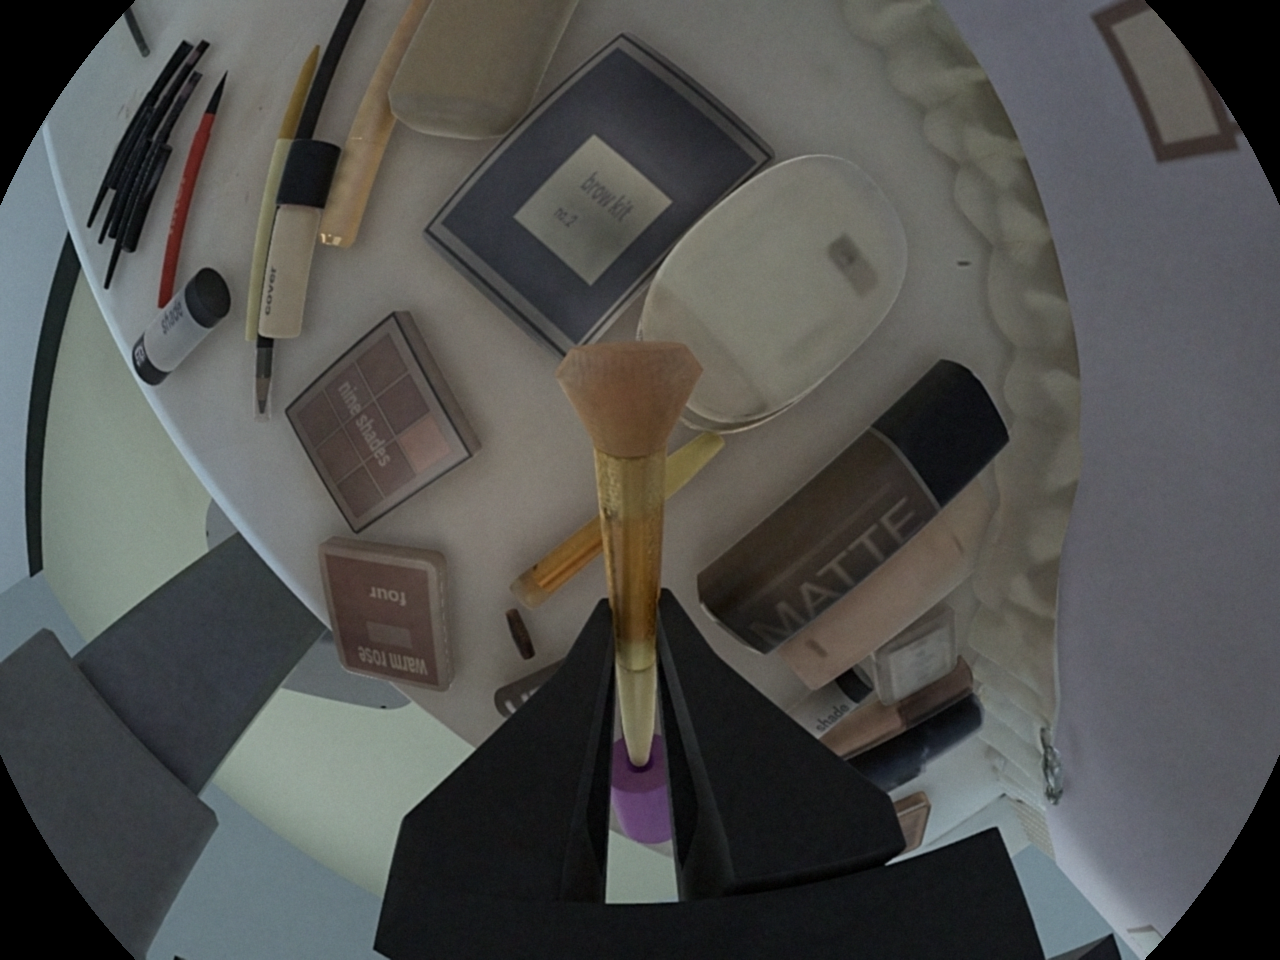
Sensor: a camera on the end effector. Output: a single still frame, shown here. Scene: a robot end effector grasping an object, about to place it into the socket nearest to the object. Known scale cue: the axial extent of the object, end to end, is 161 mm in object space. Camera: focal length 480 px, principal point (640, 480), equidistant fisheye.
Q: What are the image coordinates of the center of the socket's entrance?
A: (639, 761)
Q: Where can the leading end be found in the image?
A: (639, 758)
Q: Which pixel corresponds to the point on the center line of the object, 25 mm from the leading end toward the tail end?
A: (637, 735)
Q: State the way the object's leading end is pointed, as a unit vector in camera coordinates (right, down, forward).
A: [0.03, 0.80, 0.59]
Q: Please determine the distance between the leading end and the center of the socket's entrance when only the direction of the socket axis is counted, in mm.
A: 2
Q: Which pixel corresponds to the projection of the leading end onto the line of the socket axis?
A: (639, 758)
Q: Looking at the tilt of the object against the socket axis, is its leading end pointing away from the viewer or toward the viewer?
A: Away
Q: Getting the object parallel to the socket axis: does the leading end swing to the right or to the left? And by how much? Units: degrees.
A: 3° right
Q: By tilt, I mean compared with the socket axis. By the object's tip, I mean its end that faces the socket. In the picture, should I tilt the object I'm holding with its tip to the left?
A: No
